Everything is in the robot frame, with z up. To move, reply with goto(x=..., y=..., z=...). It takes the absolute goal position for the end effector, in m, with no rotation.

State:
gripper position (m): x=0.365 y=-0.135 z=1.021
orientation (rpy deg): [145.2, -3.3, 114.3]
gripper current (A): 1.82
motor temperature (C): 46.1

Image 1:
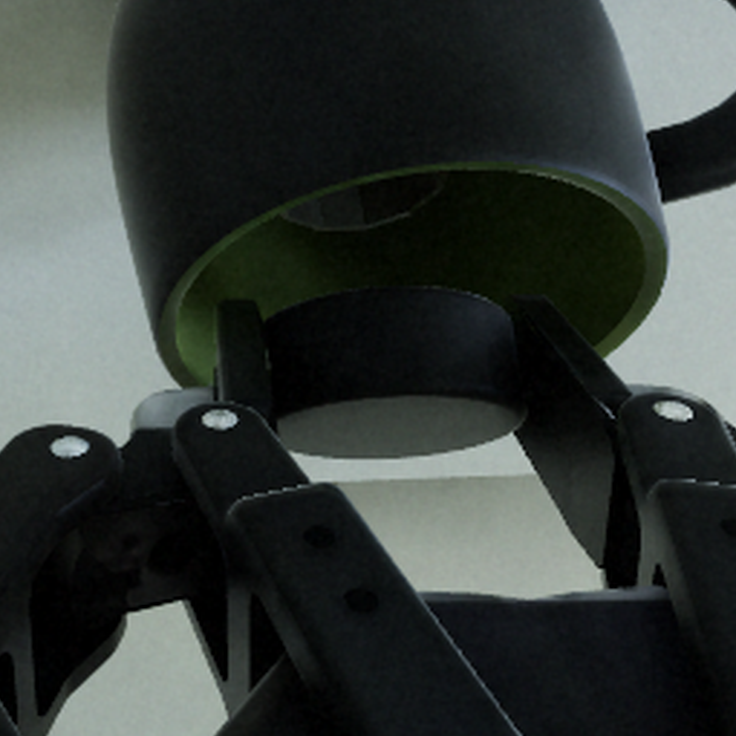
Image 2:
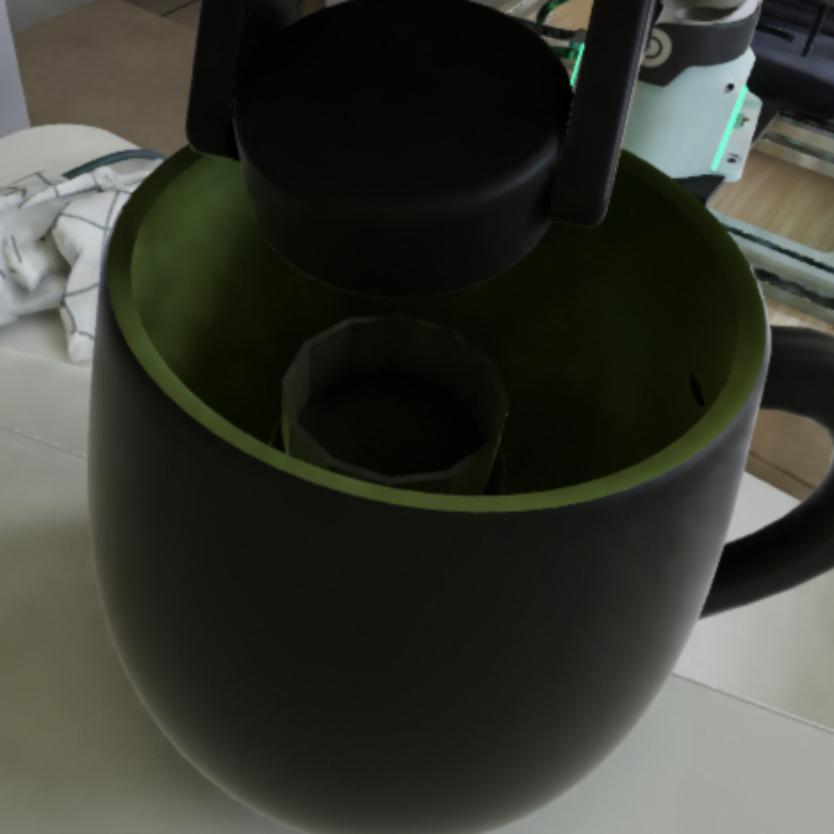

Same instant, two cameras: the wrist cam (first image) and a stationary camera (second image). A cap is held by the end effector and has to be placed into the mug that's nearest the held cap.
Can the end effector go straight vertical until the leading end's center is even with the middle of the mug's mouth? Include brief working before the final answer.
Now at x=0.365 y=-0.135 z=1.021
Move by x=0.000 y=0.000 z=-0.005
x: 0.365 + 0.000 = 0.365
y: -0.135 + 0.000 = -0.135
z: 1.021 - 0.005 = 1.016
Answer: goto(x=0.365, y=-0.135, z=1.016)
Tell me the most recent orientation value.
[145.2, -3.3, 114.3]
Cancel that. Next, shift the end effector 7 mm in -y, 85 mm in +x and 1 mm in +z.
goto(x=0.450, y=-0.142, z=1.022)
